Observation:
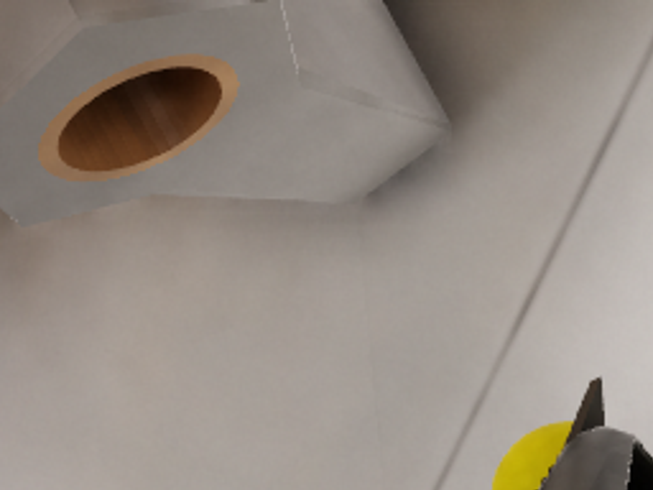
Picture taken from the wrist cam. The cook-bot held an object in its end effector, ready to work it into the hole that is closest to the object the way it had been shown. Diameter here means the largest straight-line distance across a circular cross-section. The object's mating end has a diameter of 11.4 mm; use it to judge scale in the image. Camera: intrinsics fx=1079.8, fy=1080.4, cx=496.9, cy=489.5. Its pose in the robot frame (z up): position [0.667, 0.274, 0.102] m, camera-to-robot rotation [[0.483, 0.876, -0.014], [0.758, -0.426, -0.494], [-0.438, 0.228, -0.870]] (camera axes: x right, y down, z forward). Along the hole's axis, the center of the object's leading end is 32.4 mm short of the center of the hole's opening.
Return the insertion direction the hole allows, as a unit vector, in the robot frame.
[-1.00, 0.00, 0.00]
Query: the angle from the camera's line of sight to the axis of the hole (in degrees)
65
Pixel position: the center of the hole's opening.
(142, 121)
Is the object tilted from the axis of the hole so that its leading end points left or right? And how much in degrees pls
6° right
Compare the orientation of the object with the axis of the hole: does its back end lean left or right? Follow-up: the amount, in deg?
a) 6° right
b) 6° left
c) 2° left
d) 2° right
b
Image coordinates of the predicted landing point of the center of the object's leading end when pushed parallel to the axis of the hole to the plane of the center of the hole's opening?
(303, 1)
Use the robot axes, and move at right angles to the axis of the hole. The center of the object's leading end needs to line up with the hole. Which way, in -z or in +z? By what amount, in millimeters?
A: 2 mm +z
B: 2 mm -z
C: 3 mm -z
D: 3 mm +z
D
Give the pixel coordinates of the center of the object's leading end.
(539, 427)
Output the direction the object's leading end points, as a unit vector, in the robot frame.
[-0.99, 0.08, -0.06]
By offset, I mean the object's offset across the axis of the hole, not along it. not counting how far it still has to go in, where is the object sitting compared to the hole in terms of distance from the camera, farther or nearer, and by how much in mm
nearer, 4 mm
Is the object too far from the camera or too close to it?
Too close to the camera, by 4 mm.
